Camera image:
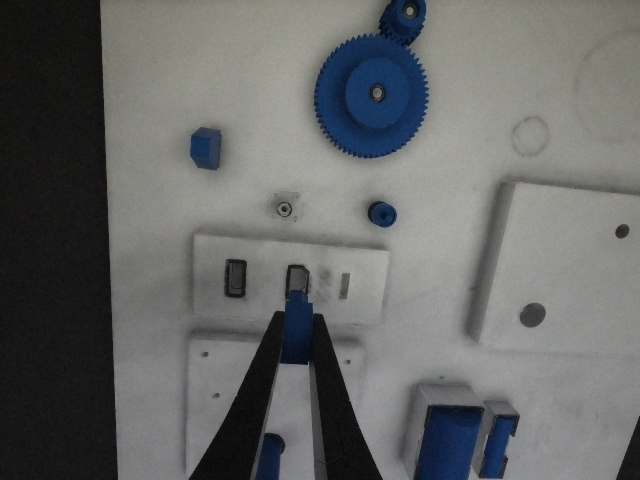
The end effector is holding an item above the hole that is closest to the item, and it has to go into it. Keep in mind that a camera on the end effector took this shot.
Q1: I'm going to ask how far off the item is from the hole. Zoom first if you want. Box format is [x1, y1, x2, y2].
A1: [240, 230, 380, 370]
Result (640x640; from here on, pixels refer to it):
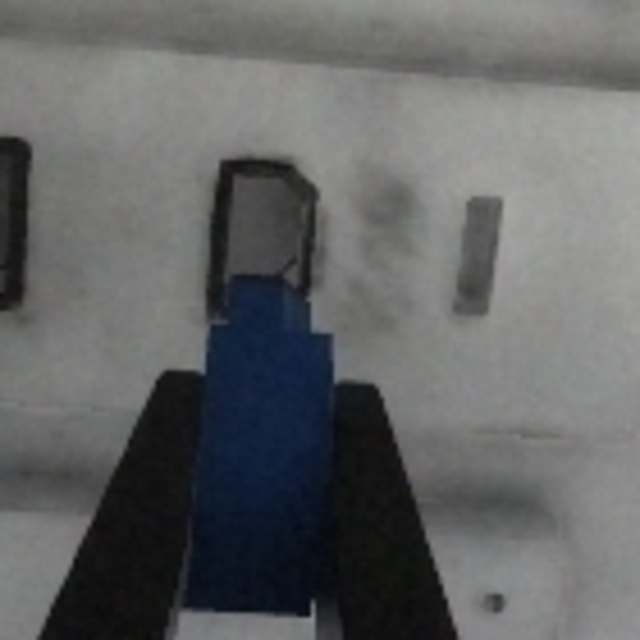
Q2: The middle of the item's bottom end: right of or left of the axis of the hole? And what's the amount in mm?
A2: 0.0 mm
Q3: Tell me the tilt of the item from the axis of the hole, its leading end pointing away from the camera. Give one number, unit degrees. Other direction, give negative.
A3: -15.5
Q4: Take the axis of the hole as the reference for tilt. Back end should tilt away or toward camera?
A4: toward
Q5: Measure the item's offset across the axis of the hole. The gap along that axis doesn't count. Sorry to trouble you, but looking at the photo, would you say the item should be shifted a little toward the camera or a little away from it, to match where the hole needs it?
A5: away
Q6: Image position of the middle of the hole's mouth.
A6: [264, 244]
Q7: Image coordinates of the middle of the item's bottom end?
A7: [265, 341]
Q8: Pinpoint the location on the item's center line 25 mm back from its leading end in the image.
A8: [256, 521]
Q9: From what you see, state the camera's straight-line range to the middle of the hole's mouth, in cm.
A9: 19.0 cm
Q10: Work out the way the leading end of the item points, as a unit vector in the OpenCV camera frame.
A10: [-0.03, -0.47, 0.88]
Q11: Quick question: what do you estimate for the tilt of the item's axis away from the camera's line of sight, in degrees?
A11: 39.7°
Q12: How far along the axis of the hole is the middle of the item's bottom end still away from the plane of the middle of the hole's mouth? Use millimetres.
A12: 37.0 mm
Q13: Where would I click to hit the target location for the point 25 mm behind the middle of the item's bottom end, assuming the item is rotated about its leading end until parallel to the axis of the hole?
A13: [265, 459]
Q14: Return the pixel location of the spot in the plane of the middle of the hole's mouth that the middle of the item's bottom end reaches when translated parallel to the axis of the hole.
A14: [265, 224]
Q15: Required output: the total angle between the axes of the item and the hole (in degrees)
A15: 15.6°
